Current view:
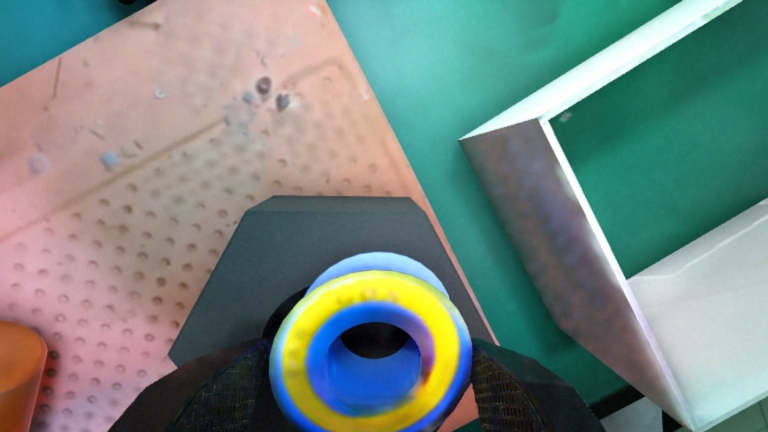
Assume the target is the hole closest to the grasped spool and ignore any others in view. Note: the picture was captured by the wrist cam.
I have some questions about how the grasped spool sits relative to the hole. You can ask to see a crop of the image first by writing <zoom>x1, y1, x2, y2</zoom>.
<zoom>180, 72, 540, 432</zoom>
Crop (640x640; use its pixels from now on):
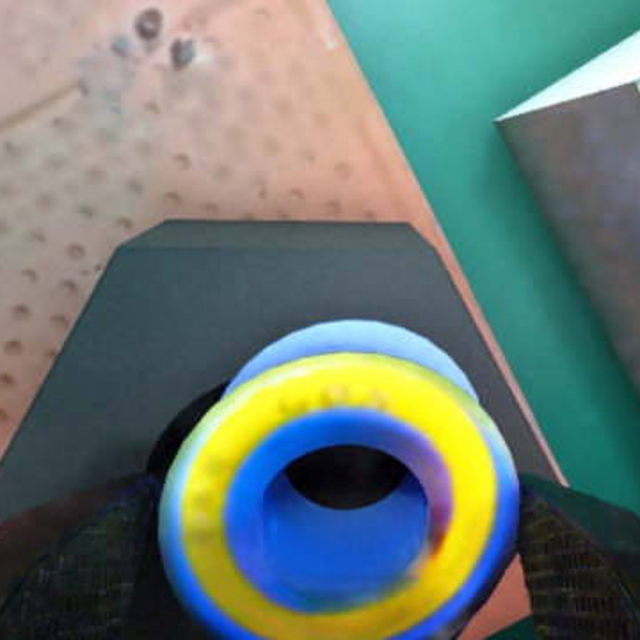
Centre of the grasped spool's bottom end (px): (348, 449)
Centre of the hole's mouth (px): (281, 497)
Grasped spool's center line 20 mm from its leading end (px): (355, 529)
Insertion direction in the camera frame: [-0.07, -0.20, 0.98]
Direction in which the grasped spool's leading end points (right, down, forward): [-0.07, -0.18, 0.98]
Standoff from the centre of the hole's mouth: 1.7 mm
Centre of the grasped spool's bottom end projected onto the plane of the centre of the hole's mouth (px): (347, 444)

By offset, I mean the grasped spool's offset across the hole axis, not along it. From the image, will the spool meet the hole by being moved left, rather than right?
Yes

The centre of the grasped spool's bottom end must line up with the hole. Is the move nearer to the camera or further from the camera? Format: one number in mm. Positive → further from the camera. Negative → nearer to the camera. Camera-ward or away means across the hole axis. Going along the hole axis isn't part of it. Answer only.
9.3
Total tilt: 1.2°
